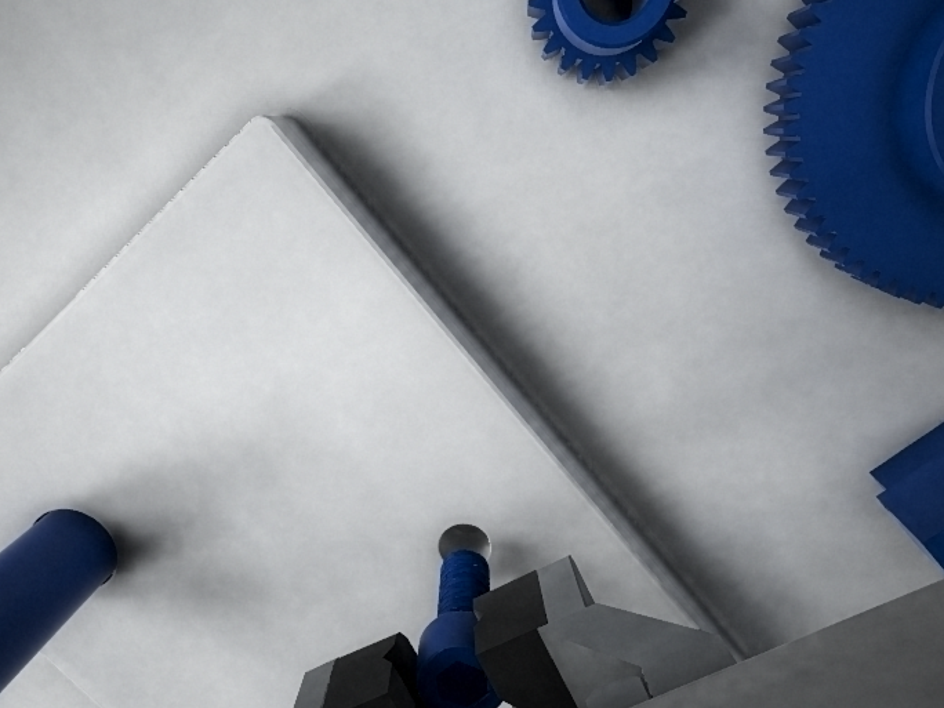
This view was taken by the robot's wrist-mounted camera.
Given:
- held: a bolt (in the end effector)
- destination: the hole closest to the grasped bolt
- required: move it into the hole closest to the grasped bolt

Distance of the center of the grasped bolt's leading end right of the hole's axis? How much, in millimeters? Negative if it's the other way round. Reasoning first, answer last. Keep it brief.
Leading end at [465, 568], hole at [464, 547]
Gap along the axis ≈ 7.0 mm
Pushed straight in, it lands at [467, 548]
Its miss has a component of 3.2 px right
Scale that way ≈ 5.71 px/mm
Offset = 3.2 / 5.71 = 0.6 mm
Answer: 0.6

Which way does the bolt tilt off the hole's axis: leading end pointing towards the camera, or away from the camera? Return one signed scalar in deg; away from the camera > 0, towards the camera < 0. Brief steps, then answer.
If it were straight, the bolt would be seen about 31° from end-on
It's seen about 33° from end-on
Its tail end leans 33 - 31 = 2° away from the camera, so its leading end points towards the camera
Answer: -2

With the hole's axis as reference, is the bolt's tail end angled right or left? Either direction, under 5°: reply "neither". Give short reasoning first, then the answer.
Leading end at [465, 568]
20 mm back along its center line: [463, 645]
If it were straight, that would be at [456, 640]
The difference has a component of 7.6 px right
At about 6.99 px/mm, that's 7.6 / 6.99 = 1.1 mm
Its tail end leans asin(1.1 / 20) = 3° that way, so its leading end points left
Answer: neither
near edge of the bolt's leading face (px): [467, 547]
